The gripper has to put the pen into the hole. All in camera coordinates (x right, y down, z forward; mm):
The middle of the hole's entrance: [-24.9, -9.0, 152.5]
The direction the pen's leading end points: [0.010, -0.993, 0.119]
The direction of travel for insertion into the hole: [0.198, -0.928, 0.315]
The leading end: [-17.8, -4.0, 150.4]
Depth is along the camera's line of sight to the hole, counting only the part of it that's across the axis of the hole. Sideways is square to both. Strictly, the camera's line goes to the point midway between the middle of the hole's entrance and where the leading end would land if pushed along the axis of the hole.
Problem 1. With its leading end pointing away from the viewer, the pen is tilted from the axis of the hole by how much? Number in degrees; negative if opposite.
-9

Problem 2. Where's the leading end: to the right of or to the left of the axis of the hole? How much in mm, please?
Right, 7.8 mm

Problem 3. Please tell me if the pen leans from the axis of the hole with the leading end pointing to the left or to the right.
Left

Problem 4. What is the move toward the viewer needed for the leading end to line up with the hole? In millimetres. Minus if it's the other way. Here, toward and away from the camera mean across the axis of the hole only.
-2.1
